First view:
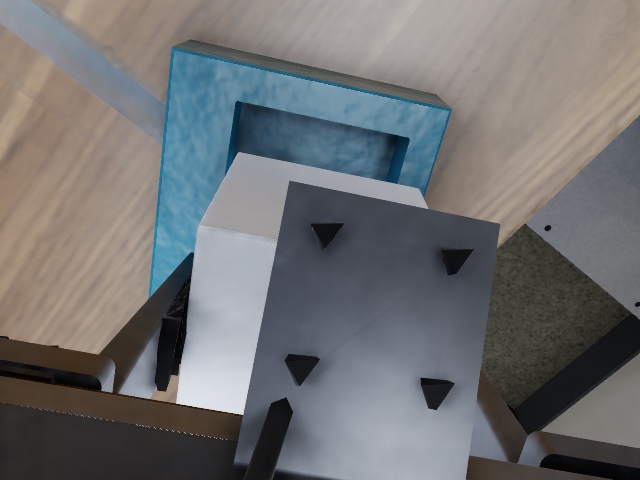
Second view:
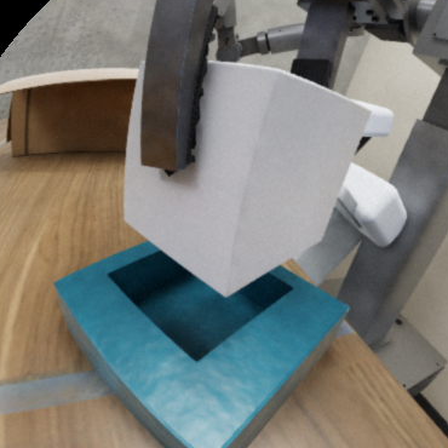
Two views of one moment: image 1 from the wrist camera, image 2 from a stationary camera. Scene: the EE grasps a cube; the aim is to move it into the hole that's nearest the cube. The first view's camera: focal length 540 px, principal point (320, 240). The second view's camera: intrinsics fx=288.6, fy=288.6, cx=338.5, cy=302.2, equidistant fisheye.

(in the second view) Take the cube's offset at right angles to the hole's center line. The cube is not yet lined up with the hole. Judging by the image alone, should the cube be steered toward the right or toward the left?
Toward the left
